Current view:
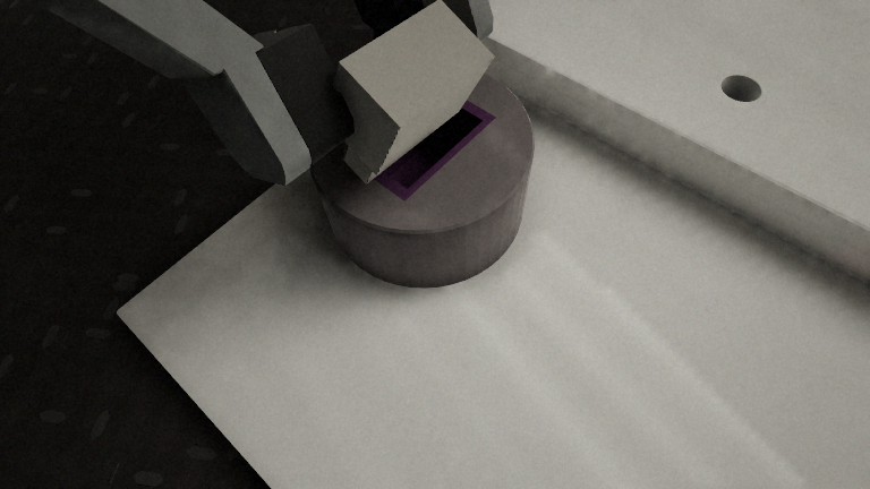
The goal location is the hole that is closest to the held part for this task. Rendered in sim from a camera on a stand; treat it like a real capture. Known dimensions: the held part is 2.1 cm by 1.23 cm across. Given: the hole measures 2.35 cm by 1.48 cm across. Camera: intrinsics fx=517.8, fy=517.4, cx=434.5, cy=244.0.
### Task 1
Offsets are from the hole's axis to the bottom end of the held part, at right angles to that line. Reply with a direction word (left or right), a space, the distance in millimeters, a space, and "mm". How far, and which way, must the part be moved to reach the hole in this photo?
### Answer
right 7.5 mm

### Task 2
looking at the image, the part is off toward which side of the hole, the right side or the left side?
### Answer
the left side

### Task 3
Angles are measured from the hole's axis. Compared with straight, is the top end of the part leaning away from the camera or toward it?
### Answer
Toward

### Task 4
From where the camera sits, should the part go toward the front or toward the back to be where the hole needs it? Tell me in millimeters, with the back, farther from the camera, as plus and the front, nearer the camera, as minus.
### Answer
+7.4 mm

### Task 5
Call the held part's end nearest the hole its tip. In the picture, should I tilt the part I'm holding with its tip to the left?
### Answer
No

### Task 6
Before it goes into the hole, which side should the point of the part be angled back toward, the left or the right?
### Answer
It should be angled back toward the right.
